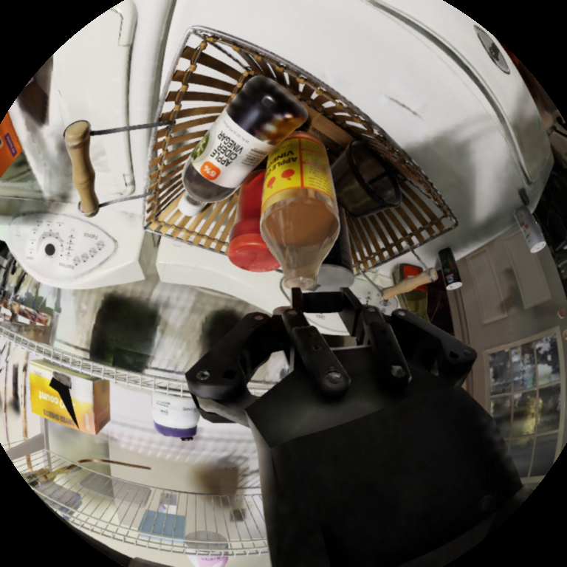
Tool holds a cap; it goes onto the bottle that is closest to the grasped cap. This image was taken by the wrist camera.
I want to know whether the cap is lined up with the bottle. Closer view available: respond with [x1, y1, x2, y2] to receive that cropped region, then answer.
[230, 230, 350, 350]
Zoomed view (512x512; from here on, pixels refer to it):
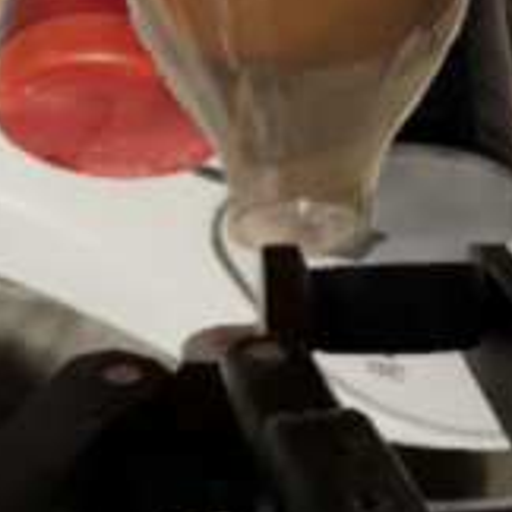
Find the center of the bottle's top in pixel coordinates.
(301, 231)
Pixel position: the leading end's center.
(392, 266)
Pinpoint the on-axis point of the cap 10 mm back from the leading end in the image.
(394, 325)
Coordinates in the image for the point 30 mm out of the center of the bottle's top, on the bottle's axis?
(298, 398)
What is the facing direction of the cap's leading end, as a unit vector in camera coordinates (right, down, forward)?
[-0.02, -1.00, 0.07]
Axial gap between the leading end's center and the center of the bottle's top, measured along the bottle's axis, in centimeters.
0.83 cm
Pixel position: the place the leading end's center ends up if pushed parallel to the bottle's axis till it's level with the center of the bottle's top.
(391, 220)
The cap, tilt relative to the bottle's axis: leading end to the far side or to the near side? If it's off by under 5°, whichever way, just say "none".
Near side
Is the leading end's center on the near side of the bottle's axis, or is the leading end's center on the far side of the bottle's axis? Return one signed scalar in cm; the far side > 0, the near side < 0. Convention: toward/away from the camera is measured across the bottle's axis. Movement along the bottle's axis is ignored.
-0.41
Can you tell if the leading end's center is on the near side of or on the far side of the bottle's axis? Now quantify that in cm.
Near side, 0.41 cm
